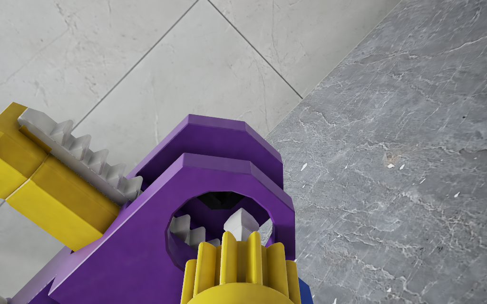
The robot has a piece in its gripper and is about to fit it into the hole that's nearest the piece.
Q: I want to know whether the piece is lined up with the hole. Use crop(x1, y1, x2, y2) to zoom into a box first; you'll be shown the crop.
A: crop(150, 114, 340, 304)
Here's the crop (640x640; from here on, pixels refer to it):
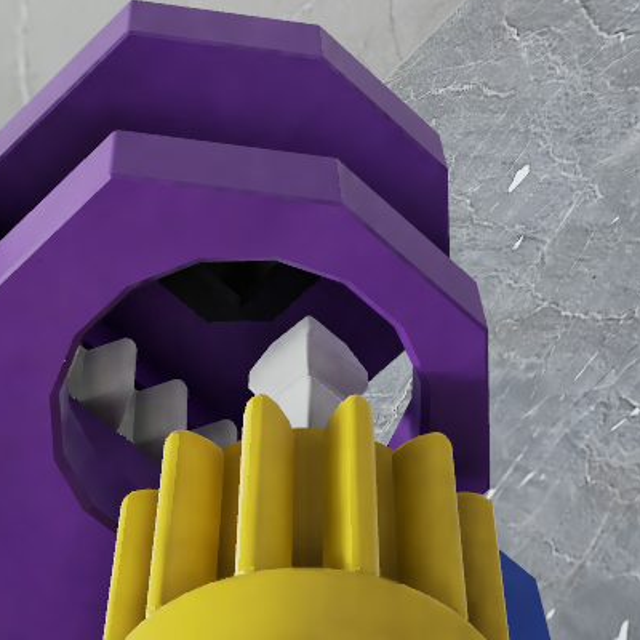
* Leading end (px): (308, 344)
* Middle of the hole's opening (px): (237, 250)
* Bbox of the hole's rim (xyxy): [179, 198, 296, 300]
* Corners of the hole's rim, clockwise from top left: (179, 250), (238, 198), (296, 249), (237, 300)
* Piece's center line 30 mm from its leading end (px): (306, 614)
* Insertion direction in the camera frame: [-0.05, -0.43, 0.90]
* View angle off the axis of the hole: 29°
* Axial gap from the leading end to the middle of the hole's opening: 20 mm
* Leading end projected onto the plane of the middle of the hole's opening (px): (298, 229)
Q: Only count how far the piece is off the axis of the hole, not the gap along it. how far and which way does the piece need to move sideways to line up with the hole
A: 6 mm left
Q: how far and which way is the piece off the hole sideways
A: 6 mm right
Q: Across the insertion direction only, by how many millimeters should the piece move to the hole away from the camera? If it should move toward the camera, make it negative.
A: +2 mm
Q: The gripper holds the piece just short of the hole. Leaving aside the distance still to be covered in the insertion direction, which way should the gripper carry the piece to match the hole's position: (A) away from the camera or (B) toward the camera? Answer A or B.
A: A
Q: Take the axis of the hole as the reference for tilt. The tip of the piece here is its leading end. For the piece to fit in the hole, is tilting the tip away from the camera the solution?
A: Yes
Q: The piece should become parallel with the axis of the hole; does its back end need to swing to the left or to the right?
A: Right
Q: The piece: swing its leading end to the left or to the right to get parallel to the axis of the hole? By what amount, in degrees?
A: Left, 3°
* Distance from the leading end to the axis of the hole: 6 mm
